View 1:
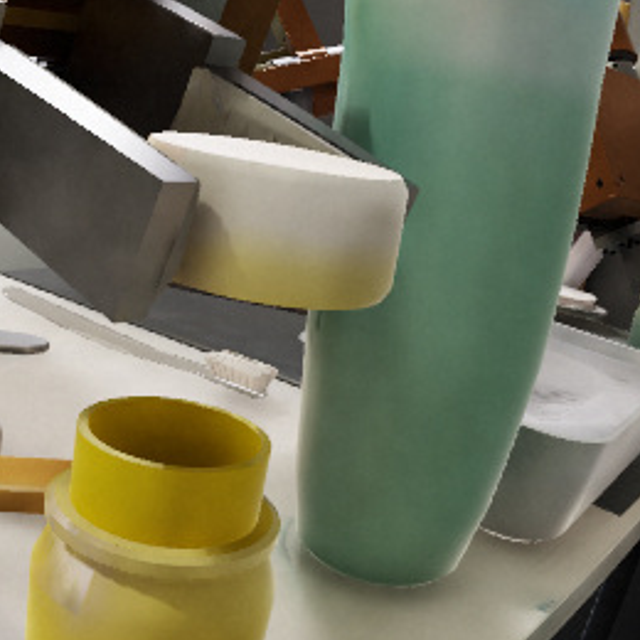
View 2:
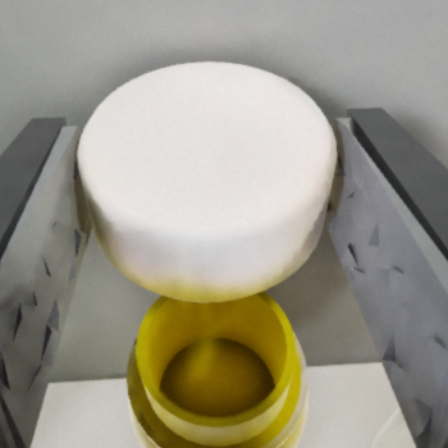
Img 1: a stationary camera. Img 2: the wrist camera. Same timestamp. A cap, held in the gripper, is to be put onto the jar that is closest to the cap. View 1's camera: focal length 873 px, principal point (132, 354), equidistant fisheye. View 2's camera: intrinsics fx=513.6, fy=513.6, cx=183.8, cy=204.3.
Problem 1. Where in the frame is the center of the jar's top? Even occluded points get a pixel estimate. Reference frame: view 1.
(174, 430)
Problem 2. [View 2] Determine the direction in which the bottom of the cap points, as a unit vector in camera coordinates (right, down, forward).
[0.04, 0.66, 0.75]
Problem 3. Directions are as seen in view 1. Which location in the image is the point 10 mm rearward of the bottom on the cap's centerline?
(271, 187)
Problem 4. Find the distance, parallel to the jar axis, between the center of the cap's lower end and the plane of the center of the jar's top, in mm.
23.7 mm
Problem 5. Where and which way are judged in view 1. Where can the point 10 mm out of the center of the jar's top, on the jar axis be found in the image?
(185, 358)
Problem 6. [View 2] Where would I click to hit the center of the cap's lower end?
(206, 208)
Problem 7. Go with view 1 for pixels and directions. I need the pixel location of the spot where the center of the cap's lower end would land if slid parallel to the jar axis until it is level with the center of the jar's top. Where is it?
(227, 456)
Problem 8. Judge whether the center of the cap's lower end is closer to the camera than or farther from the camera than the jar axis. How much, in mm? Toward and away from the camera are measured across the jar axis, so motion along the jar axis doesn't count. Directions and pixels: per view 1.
6.0 mm closer
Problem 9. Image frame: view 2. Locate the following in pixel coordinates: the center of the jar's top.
(214, 343)
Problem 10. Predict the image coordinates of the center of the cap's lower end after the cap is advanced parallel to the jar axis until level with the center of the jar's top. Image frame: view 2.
(210, 293)
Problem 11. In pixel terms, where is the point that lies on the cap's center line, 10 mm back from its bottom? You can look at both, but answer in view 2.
(205, 155)
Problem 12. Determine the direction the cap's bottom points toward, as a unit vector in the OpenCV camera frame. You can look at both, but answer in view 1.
[-0.13, 0.94, 0.33]
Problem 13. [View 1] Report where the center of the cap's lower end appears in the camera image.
(257, 270)
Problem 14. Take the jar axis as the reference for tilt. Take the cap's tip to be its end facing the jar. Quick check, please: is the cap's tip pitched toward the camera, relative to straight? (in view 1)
No
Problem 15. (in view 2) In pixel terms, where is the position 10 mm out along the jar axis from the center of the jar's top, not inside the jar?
(213, 315)
